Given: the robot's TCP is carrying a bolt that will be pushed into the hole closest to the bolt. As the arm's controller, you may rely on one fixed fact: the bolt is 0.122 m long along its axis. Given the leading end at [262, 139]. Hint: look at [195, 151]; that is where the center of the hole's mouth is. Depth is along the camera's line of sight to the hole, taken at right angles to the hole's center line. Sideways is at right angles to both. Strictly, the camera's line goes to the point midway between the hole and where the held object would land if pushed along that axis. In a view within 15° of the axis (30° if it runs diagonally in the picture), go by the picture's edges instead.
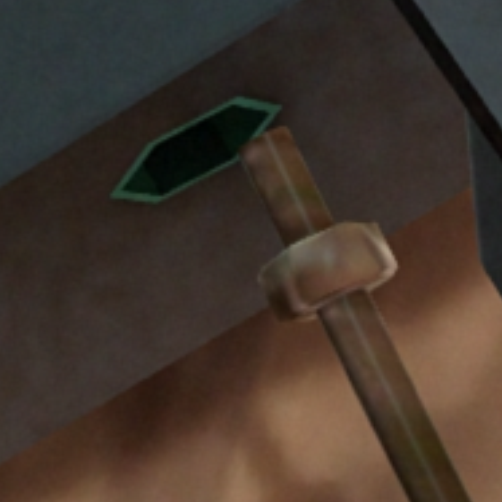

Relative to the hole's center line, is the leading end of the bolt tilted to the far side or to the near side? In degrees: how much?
7° to the near side

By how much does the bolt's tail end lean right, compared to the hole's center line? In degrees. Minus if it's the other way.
-4

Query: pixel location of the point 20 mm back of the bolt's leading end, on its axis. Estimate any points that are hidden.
[367, 354]

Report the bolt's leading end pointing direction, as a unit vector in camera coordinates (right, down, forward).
[-0.40, -0.90, 0.18]

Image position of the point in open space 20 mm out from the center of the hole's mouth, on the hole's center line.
[313, 352]

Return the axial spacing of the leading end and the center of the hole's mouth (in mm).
2

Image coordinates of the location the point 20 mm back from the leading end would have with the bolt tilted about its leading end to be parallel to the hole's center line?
[382, 340]
